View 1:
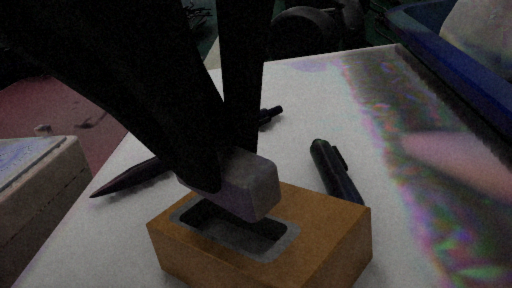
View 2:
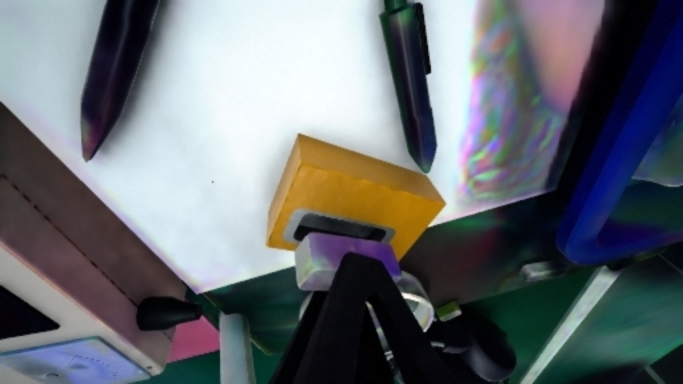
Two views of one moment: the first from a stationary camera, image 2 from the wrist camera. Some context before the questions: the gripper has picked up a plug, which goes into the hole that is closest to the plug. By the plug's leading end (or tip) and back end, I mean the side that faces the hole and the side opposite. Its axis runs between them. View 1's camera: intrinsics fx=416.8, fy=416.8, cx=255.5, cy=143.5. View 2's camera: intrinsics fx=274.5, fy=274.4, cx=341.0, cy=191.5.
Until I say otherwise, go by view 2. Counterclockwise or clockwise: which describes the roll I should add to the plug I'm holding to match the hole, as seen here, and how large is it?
Counterclockwise, 4°.
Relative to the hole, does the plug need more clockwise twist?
No.
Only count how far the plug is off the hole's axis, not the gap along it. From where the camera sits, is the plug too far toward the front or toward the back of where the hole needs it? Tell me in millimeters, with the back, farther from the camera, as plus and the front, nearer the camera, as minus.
-4.5 mm
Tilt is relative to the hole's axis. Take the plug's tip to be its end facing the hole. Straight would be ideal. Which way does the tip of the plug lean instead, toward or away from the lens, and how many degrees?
Toward the lens, 9°
